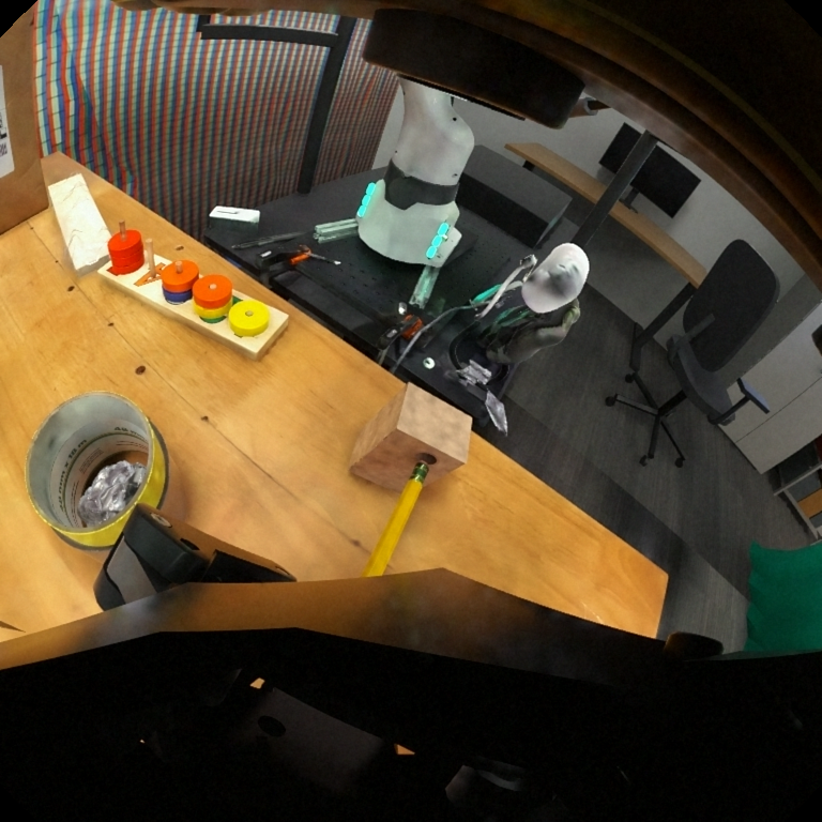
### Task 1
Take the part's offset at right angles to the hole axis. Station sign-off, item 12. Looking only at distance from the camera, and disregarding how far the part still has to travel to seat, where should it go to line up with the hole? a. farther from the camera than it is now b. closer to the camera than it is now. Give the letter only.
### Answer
b
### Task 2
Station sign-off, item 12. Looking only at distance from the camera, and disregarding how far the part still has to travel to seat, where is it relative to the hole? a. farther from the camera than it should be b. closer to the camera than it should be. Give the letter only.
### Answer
a
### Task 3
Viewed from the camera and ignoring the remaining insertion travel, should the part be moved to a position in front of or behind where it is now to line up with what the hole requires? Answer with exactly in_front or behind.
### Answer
in_front
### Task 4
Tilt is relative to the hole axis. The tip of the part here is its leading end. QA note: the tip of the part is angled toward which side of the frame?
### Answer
Right
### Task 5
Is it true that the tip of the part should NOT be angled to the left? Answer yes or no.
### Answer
no
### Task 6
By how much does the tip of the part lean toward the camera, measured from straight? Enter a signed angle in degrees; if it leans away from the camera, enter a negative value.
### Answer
-15°
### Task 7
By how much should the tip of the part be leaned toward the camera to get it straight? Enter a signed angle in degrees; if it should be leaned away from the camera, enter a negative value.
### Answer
15°
